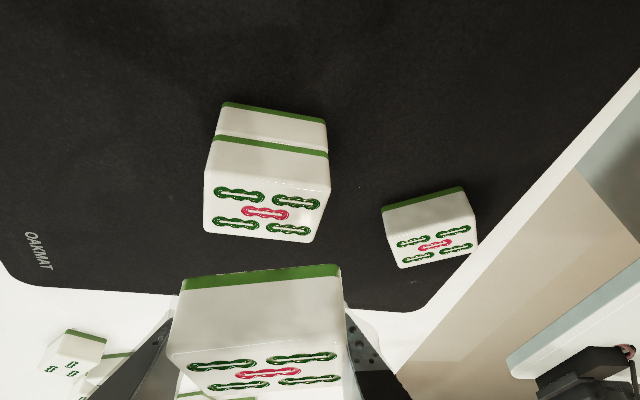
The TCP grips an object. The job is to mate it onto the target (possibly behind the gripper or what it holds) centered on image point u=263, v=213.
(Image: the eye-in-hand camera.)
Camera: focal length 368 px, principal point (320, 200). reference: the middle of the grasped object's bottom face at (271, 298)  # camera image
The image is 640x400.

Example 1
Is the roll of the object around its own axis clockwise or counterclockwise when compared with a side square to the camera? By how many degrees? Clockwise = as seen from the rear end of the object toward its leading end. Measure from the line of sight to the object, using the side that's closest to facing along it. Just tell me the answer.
Counterclockwise, 13°
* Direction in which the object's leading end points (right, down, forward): [-0.04, -0.72, 0.70]
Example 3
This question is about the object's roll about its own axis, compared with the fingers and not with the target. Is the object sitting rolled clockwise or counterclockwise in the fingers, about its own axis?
Counterclockwise
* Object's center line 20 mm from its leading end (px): (267, 366)
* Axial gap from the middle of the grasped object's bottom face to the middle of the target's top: 3.49 cm
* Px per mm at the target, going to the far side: 1.8
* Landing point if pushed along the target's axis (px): (275, 213)
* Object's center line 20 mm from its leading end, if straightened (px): (267, 366)
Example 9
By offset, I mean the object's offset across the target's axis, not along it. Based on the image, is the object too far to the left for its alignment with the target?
No
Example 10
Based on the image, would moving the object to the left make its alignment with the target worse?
No
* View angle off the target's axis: 49°
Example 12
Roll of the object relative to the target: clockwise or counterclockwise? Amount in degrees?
Counterclockwise, 21°
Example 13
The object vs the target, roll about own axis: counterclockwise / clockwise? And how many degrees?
Counterclockwise, 21°
